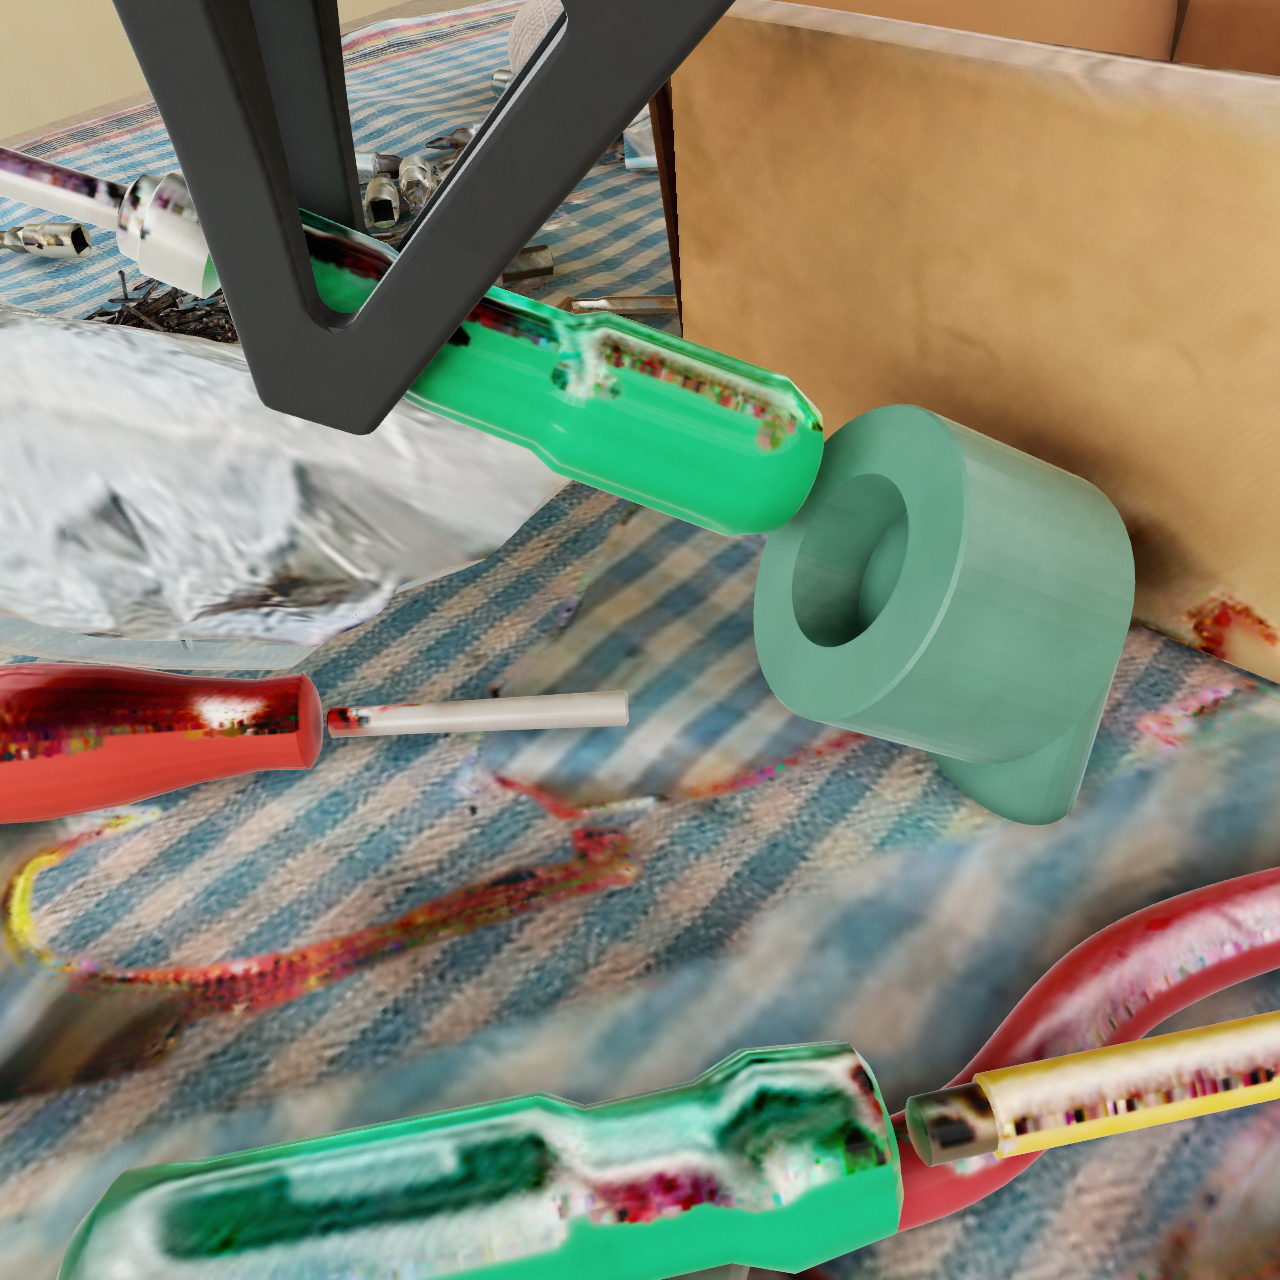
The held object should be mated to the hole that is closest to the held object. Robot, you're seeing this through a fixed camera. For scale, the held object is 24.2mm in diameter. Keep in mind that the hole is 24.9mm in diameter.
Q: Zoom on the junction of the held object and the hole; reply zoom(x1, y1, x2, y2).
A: zoom(410, 200, 980, 770)
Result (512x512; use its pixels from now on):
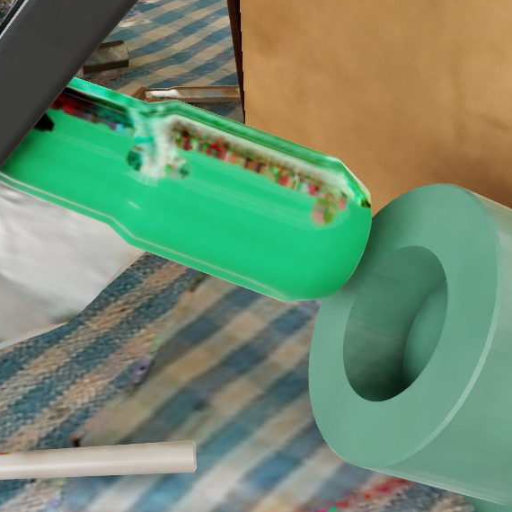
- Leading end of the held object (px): [351, 244]
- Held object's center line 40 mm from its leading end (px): [117, 162]
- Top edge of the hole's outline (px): [422, 246]
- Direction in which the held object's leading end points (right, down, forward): [0.93, 0.28, 0.24]
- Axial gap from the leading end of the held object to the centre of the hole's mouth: 4 mm
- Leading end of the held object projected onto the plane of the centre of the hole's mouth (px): [369, 251]
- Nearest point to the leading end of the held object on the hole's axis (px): [372, 316]
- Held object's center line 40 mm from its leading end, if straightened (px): [130, 159]

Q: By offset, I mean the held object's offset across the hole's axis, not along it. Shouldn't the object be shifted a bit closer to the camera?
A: Yes

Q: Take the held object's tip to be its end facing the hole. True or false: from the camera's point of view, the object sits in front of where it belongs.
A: False

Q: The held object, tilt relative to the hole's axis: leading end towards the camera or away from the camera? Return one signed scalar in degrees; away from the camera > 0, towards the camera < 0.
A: -12

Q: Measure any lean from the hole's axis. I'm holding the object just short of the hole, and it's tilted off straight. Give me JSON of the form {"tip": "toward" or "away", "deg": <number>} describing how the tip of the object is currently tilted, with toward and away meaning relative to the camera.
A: {"tip": "toward", "deg": 12}
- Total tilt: 12 degrees
